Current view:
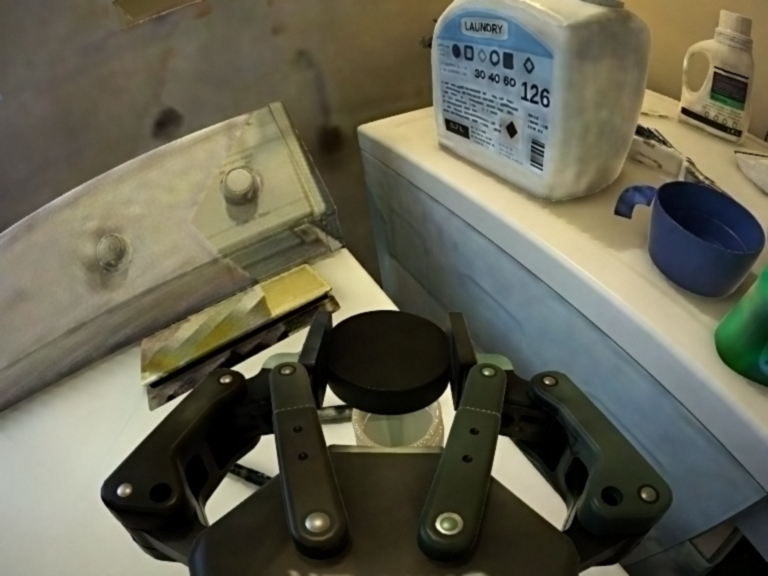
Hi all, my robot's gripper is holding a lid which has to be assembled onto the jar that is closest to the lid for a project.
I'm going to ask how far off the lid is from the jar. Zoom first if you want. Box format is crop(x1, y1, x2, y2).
crop(220, 300, 470, 550)
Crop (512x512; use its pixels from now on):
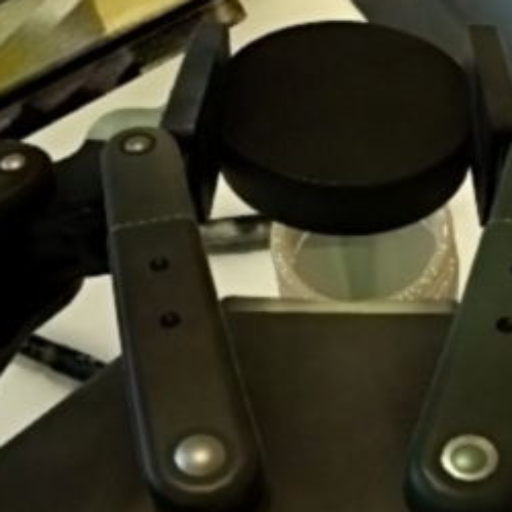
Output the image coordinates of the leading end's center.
x=343, y=142
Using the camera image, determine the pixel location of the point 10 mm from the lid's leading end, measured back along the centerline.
x=343, y=104
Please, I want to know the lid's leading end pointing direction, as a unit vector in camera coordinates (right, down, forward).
[-0.01, 0.86, 0.51]
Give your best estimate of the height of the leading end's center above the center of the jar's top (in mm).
37.0
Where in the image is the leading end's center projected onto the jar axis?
x=342, y=142
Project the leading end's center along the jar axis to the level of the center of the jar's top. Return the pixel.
x=360, y=231
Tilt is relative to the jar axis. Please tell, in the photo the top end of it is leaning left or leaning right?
right
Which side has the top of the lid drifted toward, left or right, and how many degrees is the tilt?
Right, 9.2°
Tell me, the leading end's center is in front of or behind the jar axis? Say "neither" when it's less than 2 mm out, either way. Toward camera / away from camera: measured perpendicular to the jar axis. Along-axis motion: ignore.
neither
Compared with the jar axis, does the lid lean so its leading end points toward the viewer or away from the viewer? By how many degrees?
10.7 deg toward
